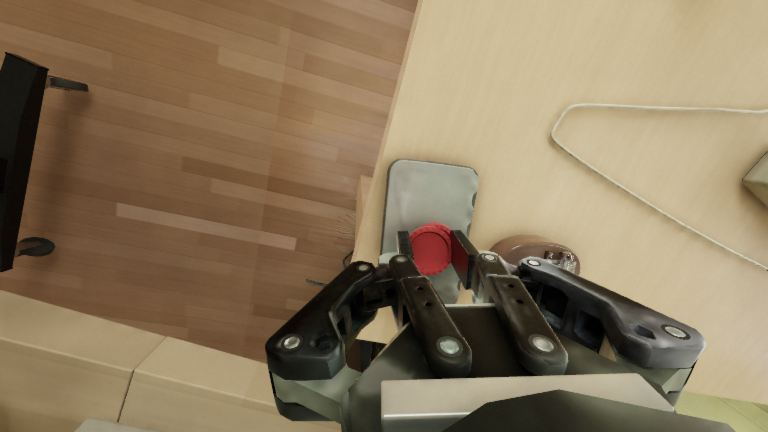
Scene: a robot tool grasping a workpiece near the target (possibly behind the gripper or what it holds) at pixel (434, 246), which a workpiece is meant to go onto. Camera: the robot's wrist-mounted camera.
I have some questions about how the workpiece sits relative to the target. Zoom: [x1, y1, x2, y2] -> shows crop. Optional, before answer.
[390, 190, 510, 310]
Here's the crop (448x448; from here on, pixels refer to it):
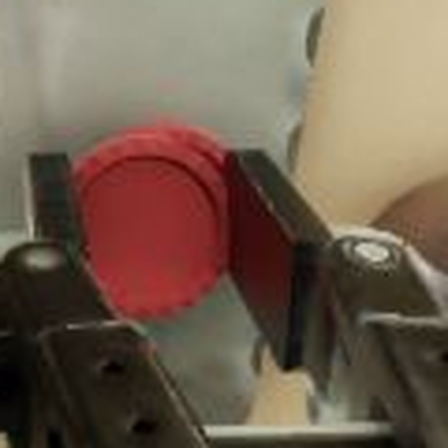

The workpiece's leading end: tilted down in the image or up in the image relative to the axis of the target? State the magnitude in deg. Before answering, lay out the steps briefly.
Leading end at (140, 222)
10 mm back along its center line: (150, 233)
If it were straight, that would be at (155, 245)
The difference has a component of 11.3 px up in the image
At about 5.46 px/mm, that's 11.3 / 5.46 = 2.1 mm
Its back end leans asin(2.1 / 10) = 12° that way, so its leading end points down in the image
So: Down, 12 deg

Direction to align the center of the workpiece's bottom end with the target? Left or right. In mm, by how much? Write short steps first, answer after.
Leading end at (140, 222), target at (167, 211)
Gap along the axis ≈ 5.5 mm
Pushed straight on, it lands at (132, 211)
Its miss has a component of 35.0 px left
Scale that way ≈ 5.26 px/mm
Offset = 35.0 / 5.26 = 6.7 mm
So: Right, 6.7 mm

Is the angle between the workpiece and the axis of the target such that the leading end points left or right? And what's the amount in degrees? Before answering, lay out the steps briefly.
Leading end at (140, 222)
10 mm back along its center line: (150, 233)
If it were straight, that would be at (155, 245)
The difference has a component of 5.0 px left
At about 5.75 px/mm, that's 5.0 / 5.75 = 0.9 mm
Its back end leans asin(0.9 / 10) = 5° that way, so its leading end points right
So: Right, 5 deg

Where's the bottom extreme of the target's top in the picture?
(163, 290)

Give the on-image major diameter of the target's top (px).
172 px

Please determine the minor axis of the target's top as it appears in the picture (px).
154 px
